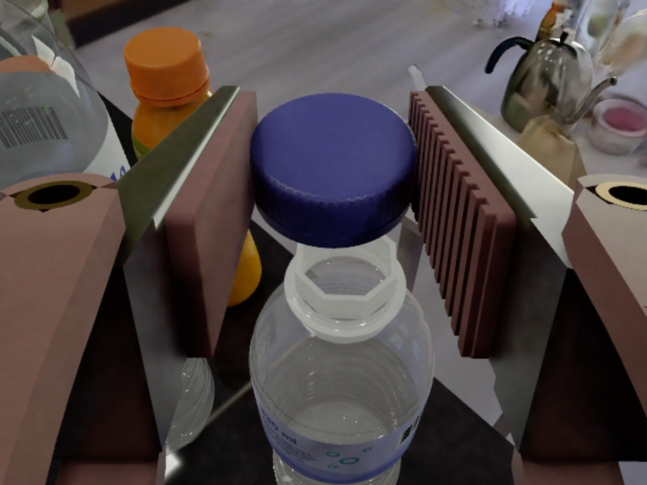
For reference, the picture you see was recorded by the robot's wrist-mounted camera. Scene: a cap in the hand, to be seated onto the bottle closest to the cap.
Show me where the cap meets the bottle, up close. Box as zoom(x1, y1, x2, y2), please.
zoom(140, 130, 430, 420)
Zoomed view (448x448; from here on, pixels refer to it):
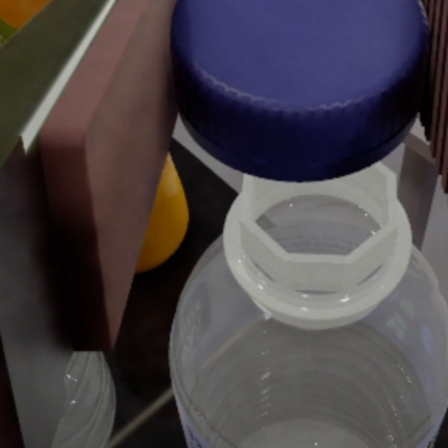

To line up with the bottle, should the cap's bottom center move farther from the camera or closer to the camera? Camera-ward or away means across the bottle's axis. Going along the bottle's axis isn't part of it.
Farther

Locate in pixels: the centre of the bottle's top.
x=319, y=196

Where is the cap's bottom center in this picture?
x=298, y=87

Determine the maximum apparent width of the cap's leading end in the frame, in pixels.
245 px

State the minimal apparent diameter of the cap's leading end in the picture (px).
174 px

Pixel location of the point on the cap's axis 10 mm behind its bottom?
x=299, y=27

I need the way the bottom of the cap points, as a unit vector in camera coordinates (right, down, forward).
[0.00, 0.63, 0.78]

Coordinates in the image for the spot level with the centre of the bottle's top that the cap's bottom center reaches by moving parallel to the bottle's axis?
x=296, y=210

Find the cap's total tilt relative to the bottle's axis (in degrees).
0.6 deg
